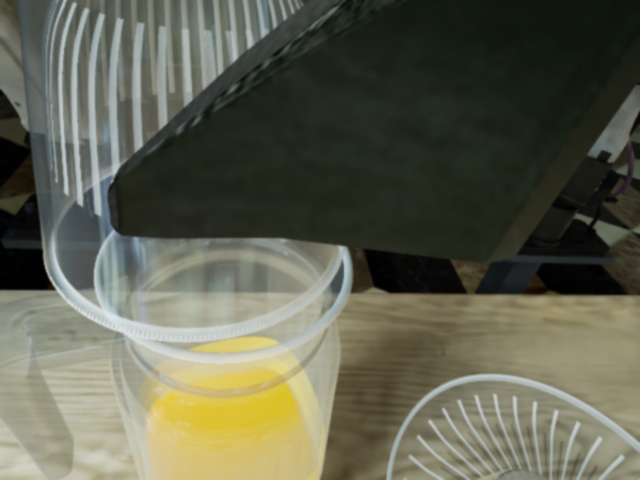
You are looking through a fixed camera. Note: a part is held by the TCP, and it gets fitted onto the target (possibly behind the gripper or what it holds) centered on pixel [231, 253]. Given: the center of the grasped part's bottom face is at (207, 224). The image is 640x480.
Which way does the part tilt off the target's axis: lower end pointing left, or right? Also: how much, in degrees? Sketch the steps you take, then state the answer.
Lower end at (207, 224)
50 mm back along its center line: (197, 63)
If it were straight, that would be at (199, 61)
The difference has a component of 2.8 px left
At about 4.37 px/mm, that's 2.8 / 4.37 = 0.6 mm
Its back end leans asin(0.6 / 50) = 1° that way, so its lower end points right
Answer: 1° right

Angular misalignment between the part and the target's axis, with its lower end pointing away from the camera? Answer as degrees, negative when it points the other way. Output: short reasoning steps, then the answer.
Lower end at (207, 224)
50 mm back along its center line: (197, 63)
If it were straight, that would be at (199, 61)
The difference has a component of 2.3 px closer to the camera
At about 1.37 px/mm, that's 2.3 / 1.37 = 1.7 mm
Its back end leans asin(1.7 / 50) = 2° that way, so its lower end points farther from the camera
Answer: 2

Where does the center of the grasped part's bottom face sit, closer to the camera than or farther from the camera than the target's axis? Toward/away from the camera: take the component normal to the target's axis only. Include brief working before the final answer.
Lower end at (207, 224), target at (231, 253)
Gap along the axis ≈ 2.5 mm
Pushed straight on, it lands at (207, 231)
Its miss has a component of 22.4 px farther from the camera
Scale that way ≈ 2.07 px/mm
Offset = 22.4 / 2.07 = 10.8 mm
Answer: farther

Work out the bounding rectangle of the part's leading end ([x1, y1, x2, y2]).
[44, 152, 344, 344]

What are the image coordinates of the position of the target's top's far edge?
(228, 184)

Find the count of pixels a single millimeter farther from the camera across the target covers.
2.2

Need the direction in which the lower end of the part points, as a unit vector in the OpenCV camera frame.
[-0.13, 0.74, 0.66]

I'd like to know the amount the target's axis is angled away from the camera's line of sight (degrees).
48

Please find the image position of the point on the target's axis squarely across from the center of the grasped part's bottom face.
(231, 246)

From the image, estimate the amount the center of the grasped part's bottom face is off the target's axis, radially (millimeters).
13.1
